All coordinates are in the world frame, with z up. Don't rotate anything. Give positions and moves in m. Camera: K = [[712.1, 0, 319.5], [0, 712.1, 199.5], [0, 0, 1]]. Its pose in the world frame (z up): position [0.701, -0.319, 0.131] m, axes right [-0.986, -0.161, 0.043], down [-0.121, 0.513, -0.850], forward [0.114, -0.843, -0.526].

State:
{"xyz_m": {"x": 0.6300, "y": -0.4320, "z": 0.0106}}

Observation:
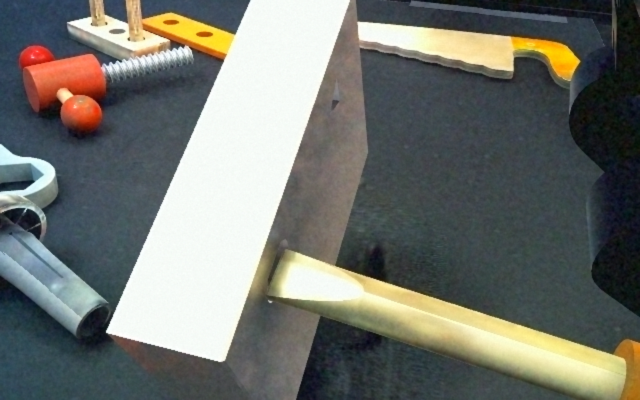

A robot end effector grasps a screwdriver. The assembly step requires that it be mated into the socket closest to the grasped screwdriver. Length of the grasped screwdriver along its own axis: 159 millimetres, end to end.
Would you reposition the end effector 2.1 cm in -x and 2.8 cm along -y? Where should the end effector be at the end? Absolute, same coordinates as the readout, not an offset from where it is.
{"x": 0.6090, "y": -0.4600, "z": 0.0106}
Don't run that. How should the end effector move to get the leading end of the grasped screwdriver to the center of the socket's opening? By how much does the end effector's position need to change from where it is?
{"x": 0.0004, "y": -0.0053, "z": -0.0033}
